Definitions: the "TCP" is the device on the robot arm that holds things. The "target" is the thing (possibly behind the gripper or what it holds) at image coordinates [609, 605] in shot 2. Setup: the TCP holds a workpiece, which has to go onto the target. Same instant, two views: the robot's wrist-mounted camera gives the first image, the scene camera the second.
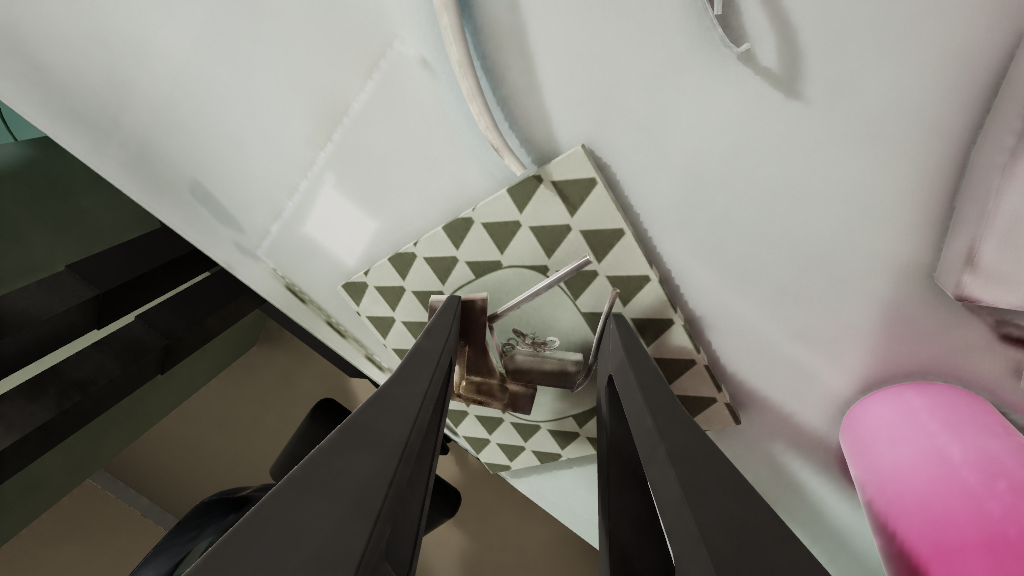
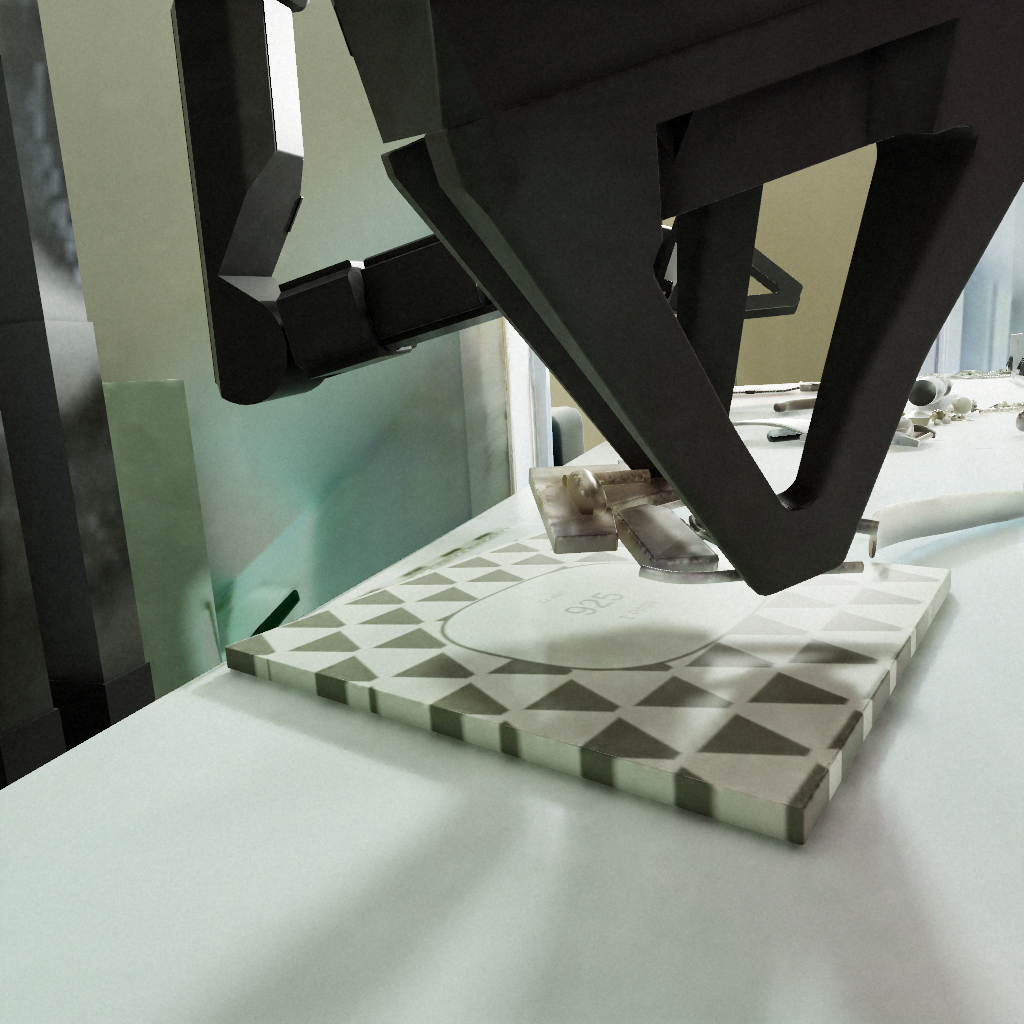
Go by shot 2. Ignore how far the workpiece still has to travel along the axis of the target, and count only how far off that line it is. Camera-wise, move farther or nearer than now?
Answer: Nearer
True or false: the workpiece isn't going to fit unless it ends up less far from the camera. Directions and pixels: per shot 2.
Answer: True
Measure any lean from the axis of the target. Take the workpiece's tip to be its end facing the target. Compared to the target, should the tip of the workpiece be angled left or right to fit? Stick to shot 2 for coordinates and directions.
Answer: Right.
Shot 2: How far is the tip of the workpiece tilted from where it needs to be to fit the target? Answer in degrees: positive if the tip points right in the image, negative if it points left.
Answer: -7°
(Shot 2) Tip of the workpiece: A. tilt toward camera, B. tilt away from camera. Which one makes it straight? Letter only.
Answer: A
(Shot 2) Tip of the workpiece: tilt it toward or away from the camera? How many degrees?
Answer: Toward, 12°
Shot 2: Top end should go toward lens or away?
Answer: away
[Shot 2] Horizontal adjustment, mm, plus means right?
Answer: -11.5 mm
